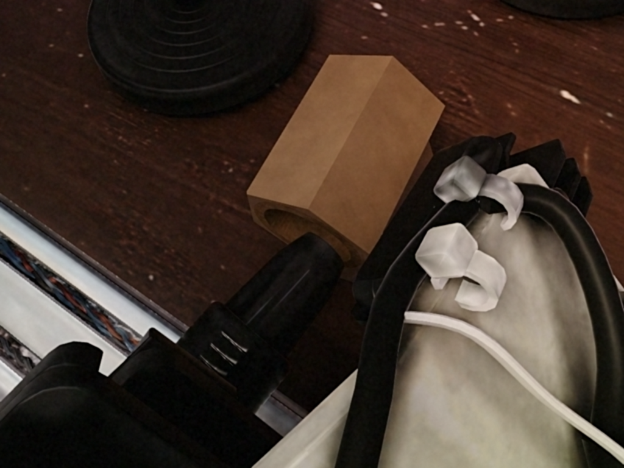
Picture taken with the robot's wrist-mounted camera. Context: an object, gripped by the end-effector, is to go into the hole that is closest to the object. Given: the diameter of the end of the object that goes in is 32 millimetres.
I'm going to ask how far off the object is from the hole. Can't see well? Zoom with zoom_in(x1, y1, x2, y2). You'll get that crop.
zoom_in(190, 128, 530, 468)
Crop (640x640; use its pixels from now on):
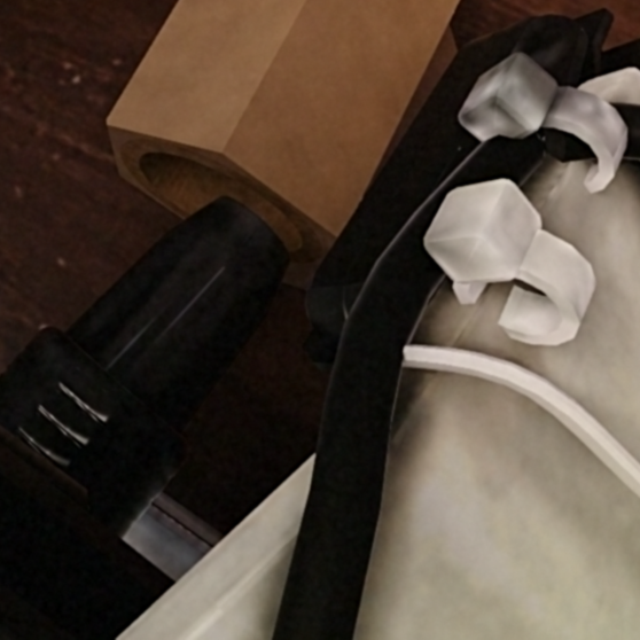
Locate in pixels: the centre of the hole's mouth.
(219, 204)
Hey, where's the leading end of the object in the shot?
(258, 226)
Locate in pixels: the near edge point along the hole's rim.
(231, 177)
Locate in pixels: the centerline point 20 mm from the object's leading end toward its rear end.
(181, 315)
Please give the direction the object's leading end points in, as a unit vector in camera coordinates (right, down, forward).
[0.64, -0.74, 0.20]
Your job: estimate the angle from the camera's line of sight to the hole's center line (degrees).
73
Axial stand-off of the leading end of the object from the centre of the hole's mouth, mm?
4.5 mm
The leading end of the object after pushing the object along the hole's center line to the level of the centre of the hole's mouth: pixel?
(269, 203)
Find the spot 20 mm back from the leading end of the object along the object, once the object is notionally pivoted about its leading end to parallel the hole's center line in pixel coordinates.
(203, 328)
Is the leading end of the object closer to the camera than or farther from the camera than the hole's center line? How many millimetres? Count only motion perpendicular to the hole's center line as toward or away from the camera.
14.4 mm closer
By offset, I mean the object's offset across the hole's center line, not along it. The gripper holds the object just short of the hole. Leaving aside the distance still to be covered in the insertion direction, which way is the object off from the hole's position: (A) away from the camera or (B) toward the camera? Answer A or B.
B
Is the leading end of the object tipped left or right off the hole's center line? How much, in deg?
12 degrees right
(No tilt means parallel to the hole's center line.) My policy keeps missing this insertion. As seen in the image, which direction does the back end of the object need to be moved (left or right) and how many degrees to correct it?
Right, 12 degrees
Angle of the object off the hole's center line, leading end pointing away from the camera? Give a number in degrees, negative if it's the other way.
-5
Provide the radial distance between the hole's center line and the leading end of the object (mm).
16.5
